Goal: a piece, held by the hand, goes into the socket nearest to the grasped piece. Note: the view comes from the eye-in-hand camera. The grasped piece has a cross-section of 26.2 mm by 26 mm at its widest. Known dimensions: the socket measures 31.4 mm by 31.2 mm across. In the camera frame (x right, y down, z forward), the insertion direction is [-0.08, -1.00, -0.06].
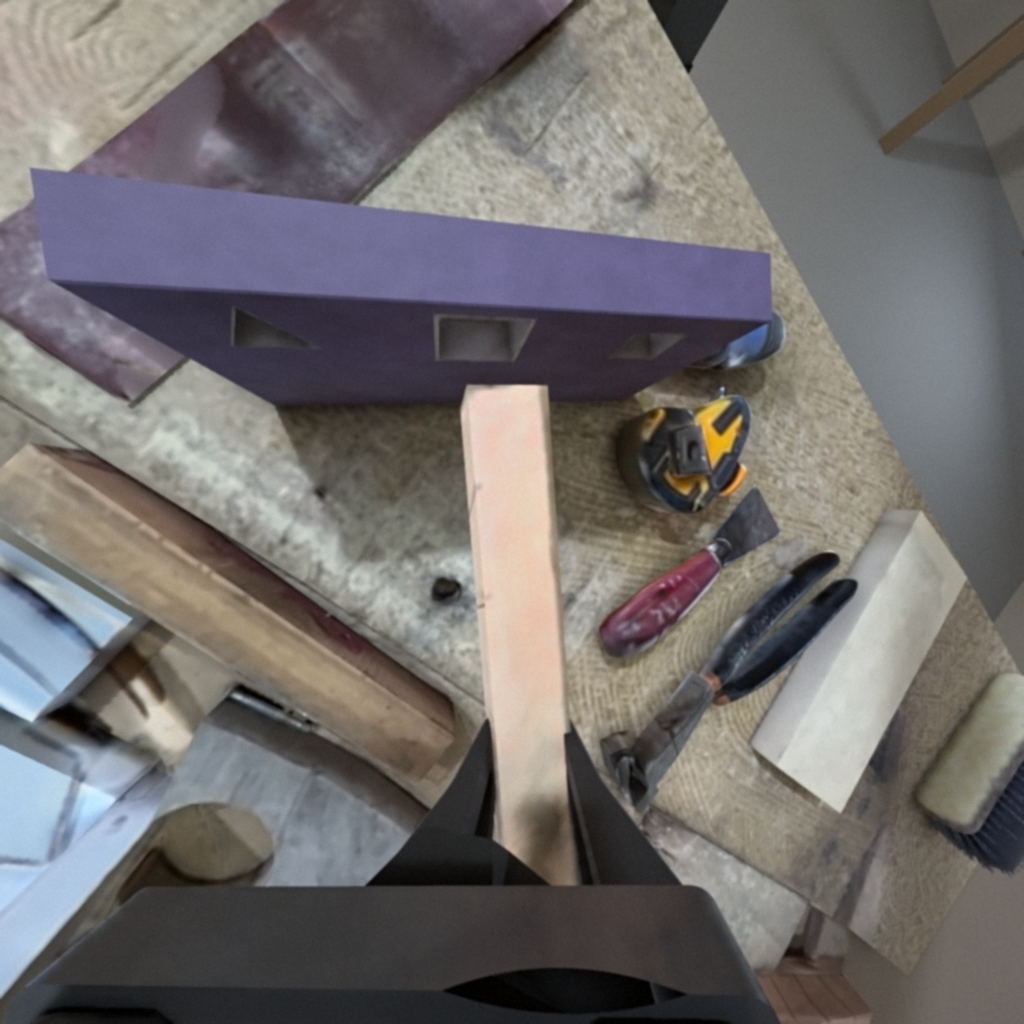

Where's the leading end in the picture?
(500, 398)
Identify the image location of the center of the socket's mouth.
(480, 342)
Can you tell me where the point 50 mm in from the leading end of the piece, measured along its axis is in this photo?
(510, 538)
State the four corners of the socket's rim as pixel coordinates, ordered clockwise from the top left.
(438, 316), (531, 321), (511, 360), (439, 359)
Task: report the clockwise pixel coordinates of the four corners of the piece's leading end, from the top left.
(466, 384), (547, 385), (524, 408), (460, 409)
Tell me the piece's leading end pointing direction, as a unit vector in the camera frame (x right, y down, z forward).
[-0.08, -1.00, -0.06]
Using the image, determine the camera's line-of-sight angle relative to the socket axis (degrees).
65°
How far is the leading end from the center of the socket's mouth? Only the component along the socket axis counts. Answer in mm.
25 mm
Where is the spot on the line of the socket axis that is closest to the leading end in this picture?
(485, 407)
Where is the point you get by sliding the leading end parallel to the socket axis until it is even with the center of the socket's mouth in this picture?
(494, 327)
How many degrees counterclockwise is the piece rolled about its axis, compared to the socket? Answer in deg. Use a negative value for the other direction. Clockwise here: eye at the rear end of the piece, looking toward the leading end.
-1
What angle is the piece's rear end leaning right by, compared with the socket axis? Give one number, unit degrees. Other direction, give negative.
0
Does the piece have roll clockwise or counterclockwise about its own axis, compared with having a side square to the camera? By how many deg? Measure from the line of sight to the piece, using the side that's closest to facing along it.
clockwise, 13°
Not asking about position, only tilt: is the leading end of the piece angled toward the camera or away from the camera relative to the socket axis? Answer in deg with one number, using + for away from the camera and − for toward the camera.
0
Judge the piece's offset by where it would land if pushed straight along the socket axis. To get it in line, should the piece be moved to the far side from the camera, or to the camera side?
To the far side from the camera, 10 mm.
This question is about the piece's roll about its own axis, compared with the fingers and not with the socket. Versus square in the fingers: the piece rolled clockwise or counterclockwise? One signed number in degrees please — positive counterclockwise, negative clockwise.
-17
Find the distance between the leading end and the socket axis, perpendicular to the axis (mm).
11 mm
